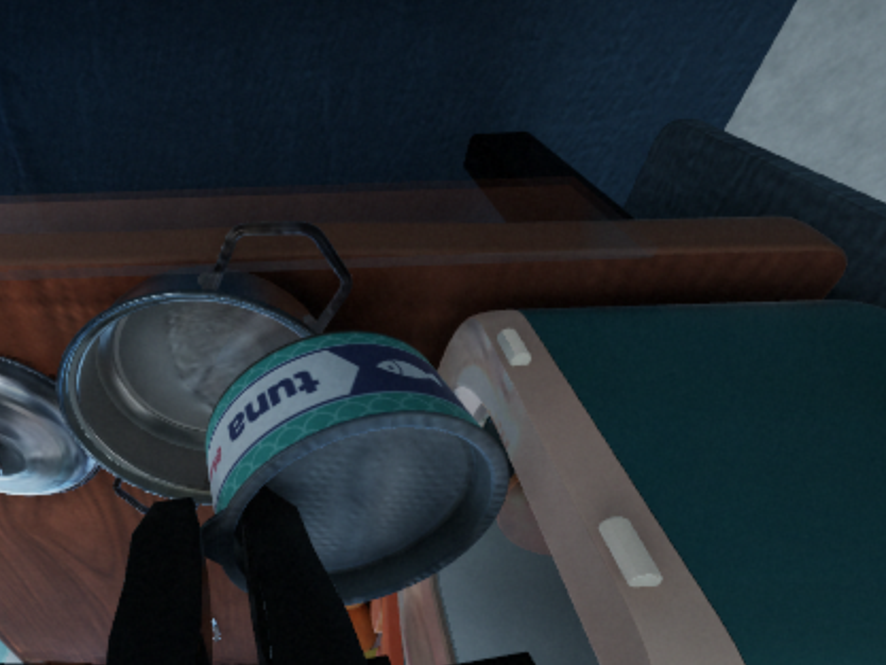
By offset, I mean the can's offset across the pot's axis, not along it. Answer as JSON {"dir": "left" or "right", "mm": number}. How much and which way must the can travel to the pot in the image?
{"dir": "left", "mm": 36}
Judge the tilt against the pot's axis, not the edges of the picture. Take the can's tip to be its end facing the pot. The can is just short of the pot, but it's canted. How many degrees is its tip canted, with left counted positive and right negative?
+12.6°
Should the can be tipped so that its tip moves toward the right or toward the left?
Its tip should move toward the right.
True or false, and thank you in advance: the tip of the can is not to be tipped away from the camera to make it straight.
True
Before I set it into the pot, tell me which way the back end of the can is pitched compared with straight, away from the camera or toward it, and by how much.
Toward the camera by 5.5°
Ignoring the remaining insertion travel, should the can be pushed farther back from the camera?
Yes.
